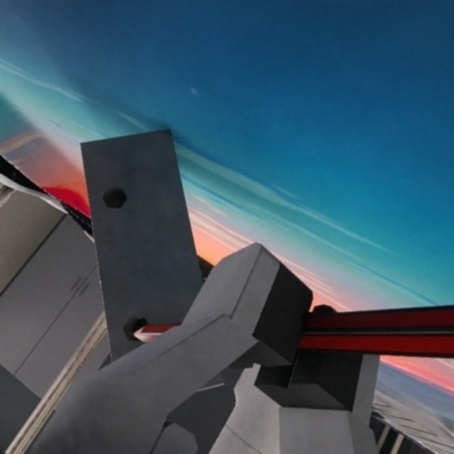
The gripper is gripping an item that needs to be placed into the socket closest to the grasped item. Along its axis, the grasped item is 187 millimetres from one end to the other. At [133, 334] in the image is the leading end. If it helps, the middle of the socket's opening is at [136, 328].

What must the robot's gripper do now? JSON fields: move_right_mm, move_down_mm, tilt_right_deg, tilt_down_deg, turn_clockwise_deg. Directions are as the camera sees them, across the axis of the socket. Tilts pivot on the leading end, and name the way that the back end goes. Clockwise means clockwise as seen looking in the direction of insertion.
{"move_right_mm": -0.2, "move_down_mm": -2.3, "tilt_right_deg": -26, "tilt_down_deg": 0, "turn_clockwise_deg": 0}
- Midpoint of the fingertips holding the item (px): [299, 295]
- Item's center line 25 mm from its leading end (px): [155, 333]
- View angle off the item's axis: 18 degrees
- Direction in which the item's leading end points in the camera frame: [-0.51, 0.23, 0.83]
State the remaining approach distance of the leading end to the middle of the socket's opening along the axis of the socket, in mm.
Can't tell exactly from nearly end-on: about 1 to 20 mm. A look from the side would settle it.
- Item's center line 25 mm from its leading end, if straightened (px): [123, 334]
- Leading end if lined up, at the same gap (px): [133, 328]
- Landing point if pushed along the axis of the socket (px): [136, 334]
